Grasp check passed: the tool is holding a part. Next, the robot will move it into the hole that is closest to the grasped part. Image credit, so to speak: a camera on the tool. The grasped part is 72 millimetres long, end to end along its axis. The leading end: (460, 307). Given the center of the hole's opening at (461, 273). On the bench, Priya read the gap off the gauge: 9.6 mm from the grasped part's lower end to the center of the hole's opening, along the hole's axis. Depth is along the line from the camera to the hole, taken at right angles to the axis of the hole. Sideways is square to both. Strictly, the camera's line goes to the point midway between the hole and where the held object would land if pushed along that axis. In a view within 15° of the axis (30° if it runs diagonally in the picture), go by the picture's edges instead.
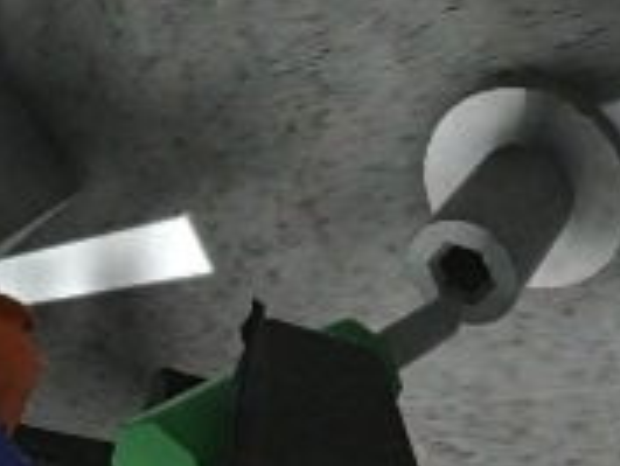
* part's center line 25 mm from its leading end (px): (380, 356)
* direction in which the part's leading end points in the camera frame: [0.63, -0.21, 0.75]
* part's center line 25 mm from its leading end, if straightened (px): (396, 391)
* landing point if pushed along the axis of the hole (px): (481, 279)
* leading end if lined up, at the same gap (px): (439, 301)
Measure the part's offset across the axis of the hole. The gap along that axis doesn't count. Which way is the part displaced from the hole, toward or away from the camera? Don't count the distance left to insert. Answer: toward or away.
toward
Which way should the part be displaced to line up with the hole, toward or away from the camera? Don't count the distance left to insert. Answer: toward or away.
away
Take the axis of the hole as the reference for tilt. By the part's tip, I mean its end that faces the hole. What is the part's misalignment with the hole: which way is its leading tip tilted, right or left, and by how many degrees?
Right, 12 degrees
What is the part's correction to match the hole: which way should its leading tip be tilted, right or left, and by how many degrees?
Left, 12 degrees
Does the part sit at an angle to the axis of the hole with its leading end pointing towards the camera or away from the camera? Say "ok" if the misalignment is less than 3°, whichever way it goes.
away
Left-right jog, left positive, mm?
3 mm
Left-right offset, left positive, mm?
-3 mm
